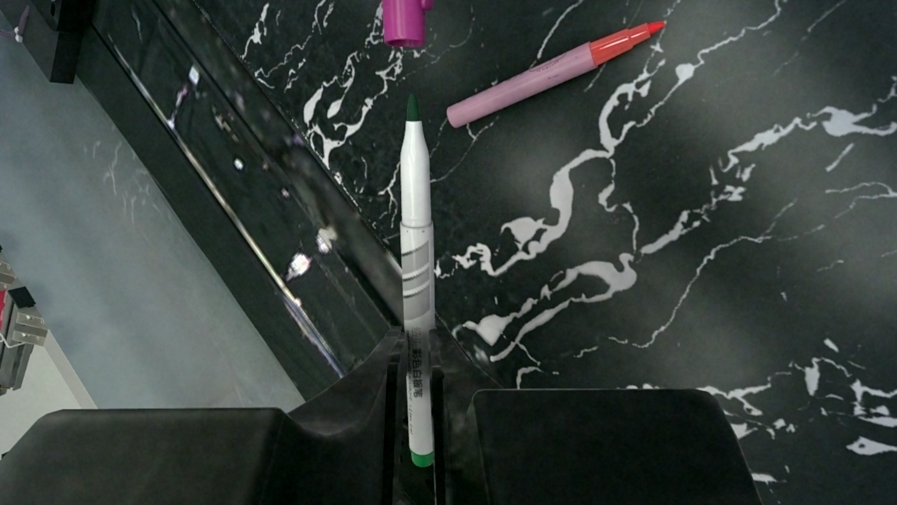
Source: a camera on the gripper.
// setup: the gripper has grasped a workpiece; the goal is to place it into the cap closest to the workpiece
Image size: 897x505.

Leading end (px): x=413, y=93
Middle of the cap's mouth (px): x=405, y=43
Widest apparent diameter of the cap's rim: 35 px
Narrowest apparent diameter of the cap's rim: 7 px
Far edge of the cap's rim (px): x=405, y=46
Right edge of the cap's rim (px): x=422, y=43
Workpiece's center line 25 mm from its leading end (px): x=415, y=186
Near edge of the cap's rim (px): x=404, y=39
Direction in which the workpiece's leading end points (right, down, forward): [0.00, -0.91, -0.42]
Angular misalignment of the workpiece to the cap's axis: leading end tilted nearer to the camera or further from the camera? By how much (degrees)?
9° nearer
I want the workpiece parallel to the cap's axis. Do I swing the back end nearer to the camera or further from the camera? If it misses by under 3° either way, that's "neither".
Nearer
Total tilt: 9°
